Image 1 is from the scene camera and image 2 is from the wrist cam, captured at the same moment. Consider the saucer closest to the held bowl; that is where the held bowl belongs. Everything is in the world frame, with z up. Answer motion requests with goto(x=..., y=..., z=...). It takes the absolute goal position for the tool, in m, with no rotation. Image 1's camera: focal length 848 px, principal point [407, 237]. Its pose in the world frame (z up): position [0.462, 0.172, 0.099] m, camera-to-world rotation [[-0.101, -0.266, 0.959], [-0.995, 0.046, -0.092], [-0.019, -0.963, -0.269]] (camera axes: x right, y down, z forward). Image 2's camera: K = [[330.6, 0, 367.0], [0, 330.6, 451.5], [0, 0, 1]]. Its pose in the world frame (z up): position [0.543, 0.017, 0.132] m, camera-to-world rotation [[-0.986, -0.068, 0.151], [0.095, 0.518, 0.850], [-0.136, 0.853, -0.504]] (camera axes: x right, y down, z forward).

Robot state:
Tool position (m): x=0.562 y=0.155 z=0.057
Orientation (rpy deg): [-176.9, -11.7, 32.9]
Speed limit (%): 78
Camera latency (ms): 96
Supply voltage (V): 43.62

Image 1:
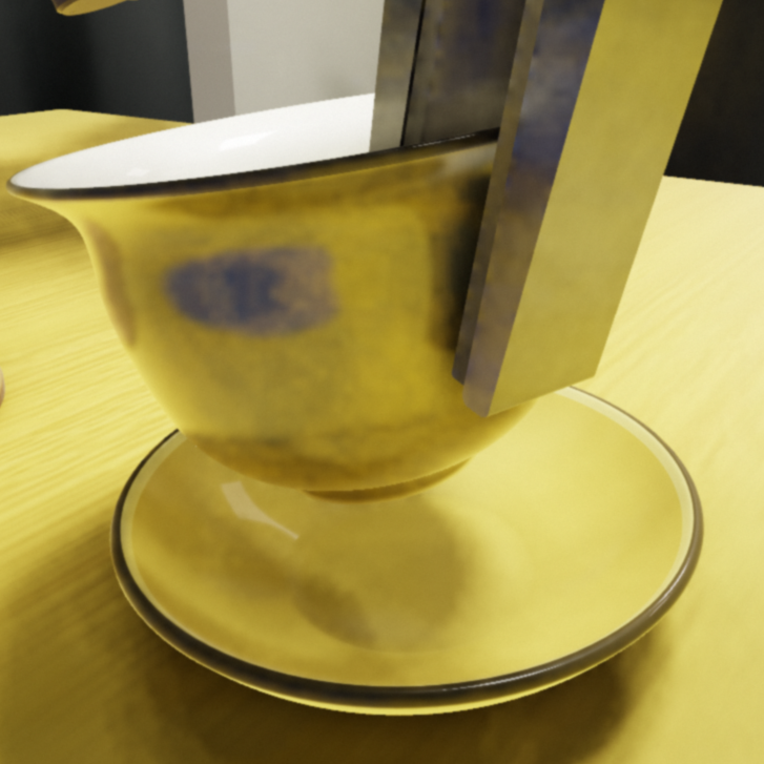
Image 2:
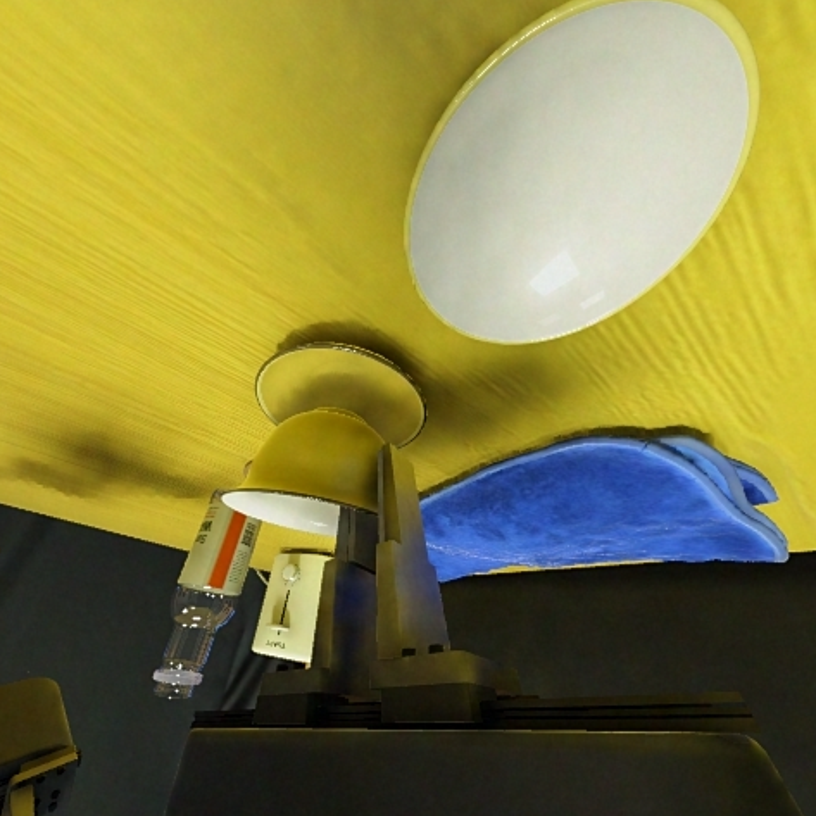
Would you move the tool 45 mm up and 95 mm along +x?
goto(x=0.657, y=0.155, z=0.102)
